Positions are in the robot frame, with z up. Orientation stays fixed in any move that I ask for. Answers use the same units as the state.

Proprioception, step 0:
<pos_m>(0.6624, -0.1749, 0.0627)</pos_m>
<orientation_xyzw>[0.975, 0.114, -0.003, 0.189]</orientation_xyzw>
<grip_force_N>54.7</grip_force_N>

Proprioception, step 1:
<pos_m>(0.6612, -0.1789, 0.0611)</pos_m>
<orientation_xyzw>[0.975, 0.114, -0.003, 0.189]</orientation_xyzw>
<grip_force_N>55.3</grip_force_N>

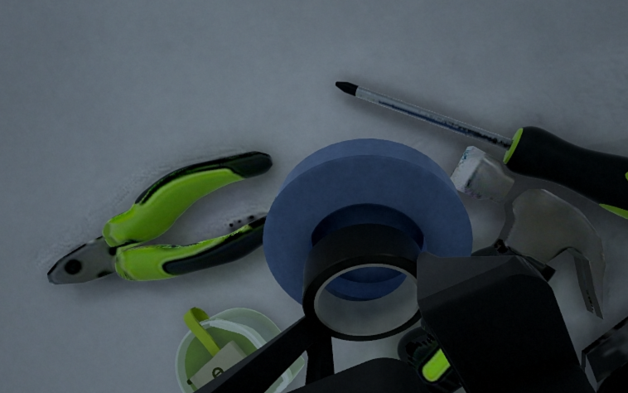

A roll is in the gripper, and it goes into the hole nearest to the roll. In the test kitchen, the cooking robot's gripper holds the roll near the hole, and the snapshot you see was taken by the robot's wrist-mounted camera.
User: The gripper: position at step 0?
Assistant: (0.6624, -0.1749, 0.0627)
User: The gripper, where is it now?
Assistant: (0.6612, -0.1789, 0.0611)
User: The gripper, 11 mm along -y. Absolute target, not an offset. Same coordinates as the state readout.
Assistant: (0.6612, -0.1899, 0.0611)
